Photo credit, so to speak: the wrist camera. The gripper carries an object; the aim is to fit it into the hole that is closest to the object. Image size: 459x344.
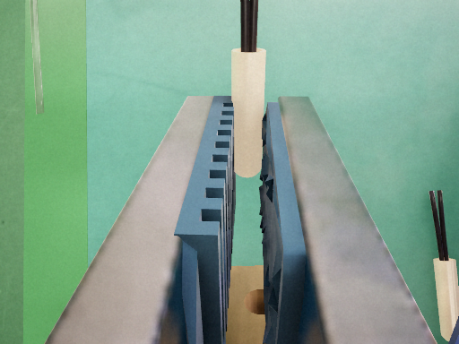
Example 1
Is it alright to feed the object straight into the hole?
No. Swing the object's tail end 3.1° left and 3.8° farther from the camera, pivoting on its leading end. Move the object 1.9 mm right and 6.3 mm closer to the camera. Then slide it straight in.
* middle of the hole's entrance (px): (261, 301)
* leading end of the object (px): (246, 173)
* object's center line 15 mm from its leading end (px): (247, 97)
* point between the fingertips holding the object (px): (247, 154)
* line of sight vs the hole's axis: 48.0°
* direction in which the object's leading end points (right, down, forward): [0.01, 0.90, 0.44]
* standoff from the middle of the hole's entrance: 26.3 mm
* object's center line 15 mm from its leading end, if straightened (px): (243, 96)
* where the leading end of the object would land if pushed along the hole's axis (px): (251, 281)
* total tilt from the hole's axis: 4.9°
